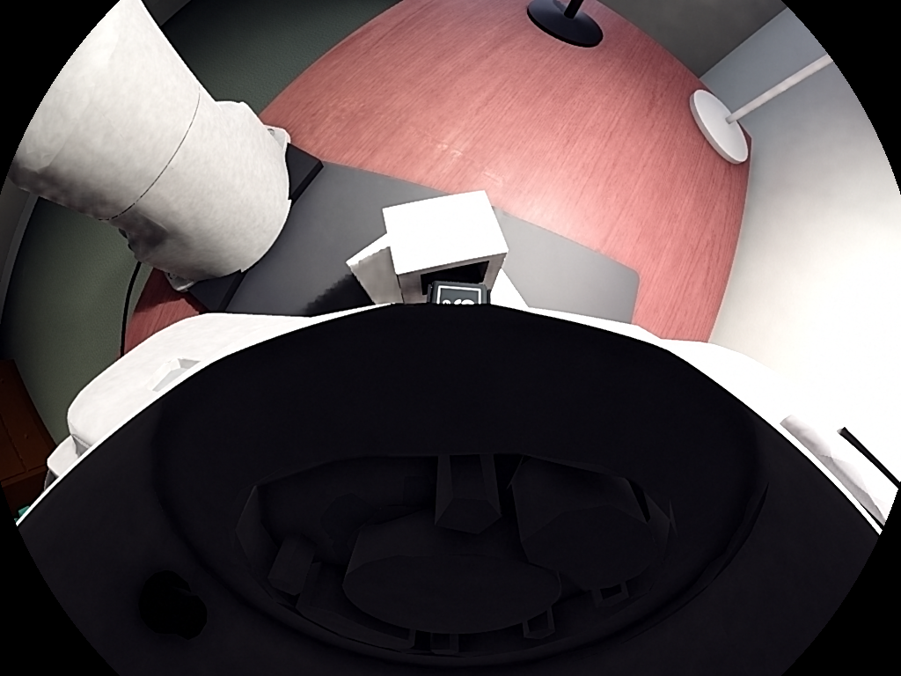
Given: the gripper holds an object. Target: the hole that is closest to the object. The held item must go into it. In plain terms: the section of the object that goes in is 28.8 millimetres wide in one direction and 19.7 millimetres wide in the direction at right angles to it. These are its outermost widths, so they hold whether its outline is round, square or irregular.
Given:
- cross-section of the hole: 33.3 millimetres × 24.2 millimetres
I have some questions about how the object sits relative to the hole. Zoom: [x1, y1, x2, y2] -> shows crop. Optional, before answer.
[390, 220, 510, 340]
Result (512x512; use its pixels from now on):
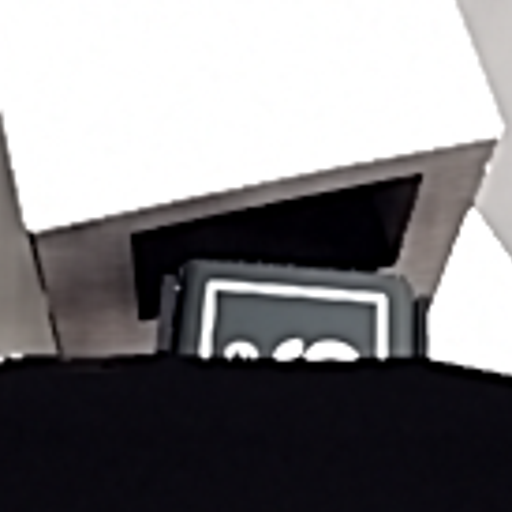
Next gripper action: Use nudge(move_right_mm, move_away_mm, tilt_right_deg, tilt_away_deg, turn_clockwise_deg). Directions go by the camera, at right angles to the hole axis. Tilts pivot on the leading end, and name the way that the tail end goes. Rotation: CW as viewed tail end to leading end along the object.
nudge(-0.1, -0.1, 15, 17, -2)
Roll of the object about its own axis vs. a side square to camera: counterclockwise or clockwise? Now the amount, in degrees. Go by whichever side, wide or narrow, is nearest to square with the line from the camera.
2° clockwise
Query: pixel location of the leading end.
(292, 309)
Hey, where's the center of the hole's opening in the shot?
(274, 250)
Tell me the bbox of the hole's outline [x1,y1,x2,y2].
[130, 172, 424, 322]
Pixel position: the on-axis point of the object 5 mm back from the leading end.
(290, 344)
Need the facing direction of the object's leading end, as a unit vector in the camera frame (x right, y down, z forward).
[0.05, -0.87, 0.50]
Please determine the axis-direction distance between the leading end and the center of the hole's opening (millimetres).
7.7
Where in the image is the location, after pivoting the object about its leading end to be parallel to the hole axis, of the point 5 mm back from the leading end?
(303, 348)
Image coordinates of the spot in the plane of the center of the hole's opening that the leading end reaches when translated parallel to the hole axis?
(275, 250)
